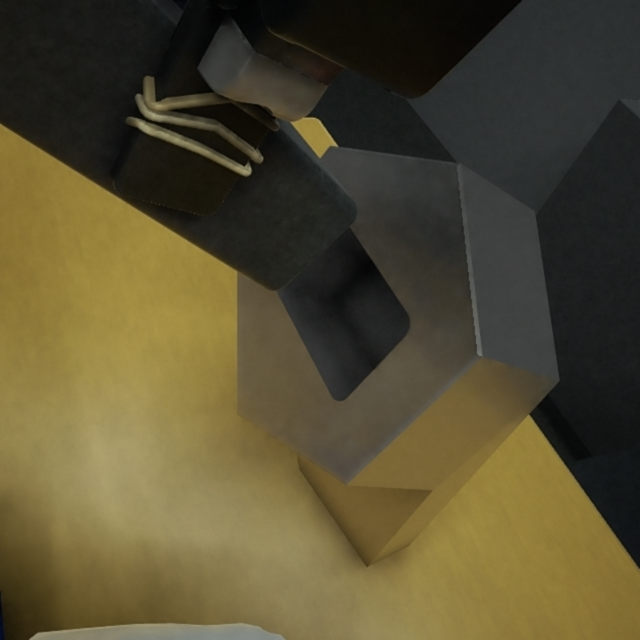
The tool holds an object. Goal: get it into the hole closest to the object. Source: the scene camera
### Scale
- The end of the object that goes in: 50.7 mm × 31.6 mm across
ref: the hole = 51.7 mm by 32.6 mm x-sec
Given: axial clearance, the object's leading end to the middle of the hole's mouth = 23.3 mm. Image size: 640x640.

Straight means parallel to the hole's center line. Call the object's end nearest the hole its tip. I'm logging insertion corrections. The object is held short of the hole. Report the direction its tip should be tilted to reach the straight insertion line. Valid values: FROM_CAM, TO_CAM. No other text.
TO_CAM

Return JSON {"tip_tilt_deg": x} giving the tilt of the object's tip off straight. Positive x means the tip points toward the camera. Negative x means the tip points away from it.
{"tip_tilt_deg": -10.2}

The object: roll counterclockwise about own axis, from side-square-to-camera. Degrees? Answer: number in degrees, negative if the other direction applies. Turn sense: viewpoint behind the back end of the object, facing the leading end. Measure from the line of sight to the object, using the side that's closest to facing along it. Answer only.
-10.6

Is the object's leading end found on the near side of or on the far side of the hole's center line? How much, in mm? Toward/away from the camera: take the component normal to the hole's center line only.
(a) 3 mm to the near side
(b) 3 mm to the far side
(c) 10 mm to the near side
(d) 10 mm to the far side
d

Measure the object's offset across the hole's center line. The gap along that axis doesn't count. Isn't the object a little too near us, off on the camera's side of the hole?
No

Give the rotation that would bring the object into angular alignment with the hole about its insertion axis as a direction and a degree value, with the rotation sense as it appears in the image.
clockwise 2.3 deg

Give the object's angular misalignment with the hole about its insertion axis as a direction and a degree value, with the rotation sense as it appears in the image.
anticlockwise 2.3 deg

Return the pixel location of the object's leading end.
(280, 200)

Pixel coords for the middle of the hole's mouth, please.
(335, 301)

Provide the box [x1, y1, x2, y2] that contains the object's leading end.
[208, 115, 365, 296]

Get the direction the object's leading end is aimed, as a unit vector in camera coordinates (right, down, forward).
[0.49, 0.31, 0.81]

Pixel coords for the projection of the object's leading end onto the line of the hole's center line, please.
(276, 282)

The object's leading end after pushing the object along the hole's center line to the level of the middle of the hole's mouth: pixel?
(338, 226)

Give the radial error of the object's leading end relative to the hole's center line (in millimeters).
23
